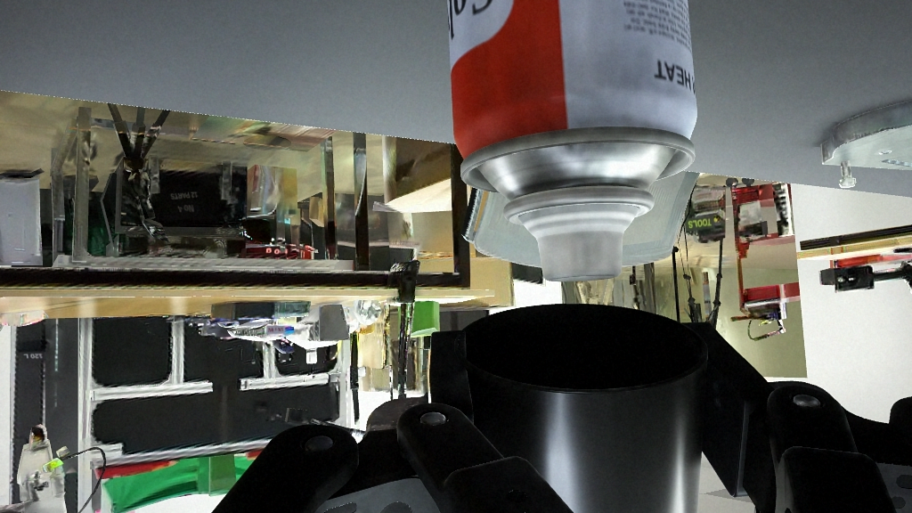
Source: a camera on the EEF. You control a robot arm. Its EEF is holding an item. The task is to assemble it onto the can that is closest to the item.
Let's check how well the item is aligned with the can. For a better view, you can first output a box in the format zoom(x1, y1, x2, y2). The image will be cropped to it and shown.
zoom(410, 173, 750, 513)
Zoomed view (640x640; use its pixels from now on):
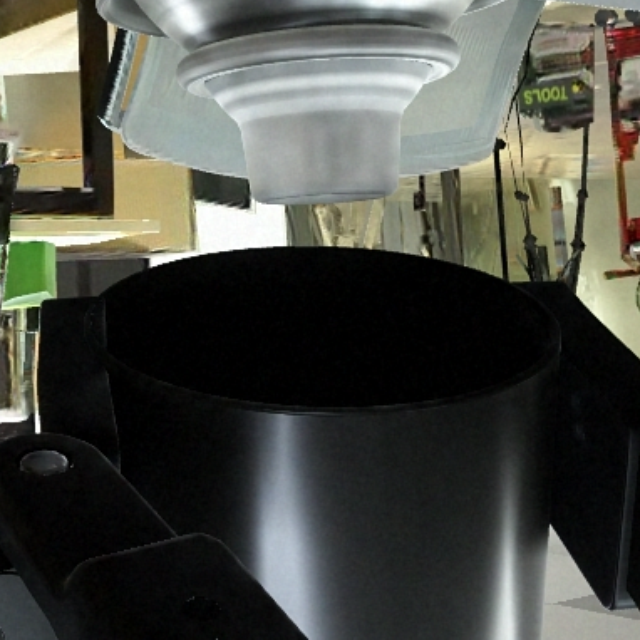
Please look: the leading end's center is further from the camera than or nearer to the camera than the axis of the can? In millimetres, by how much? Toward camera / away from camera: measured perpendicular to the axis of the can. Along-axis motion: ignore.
Can't tell exactly from this view: somewhere between 7.0 mm nearer and 4.0 mm further. A closer look or another angle would help.
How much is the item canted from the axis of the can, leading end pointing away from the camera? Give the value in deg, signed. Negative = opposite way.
-20
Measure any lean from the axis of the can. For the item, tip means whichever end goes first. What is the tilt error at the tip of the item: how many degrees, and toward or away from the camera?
20° toward the camera
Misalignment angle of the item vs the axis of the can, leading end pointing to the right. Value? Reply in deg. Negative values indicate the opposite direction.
4
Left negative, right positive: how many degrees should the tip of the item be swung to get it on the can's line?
-4°
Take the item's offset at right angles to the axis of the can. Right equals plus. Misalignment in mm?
-1.9 mm
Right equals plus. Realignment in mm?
1.9 mm
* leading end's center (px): [315, 314]
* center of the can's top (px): [325, 199]
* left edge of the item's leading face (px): [85, 310]
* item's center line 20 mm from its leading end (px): [315, 476]
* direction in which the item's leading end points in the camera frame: [-0.03, -0.97, -0.23]
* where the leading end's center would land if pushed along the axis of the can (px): [308, 200]
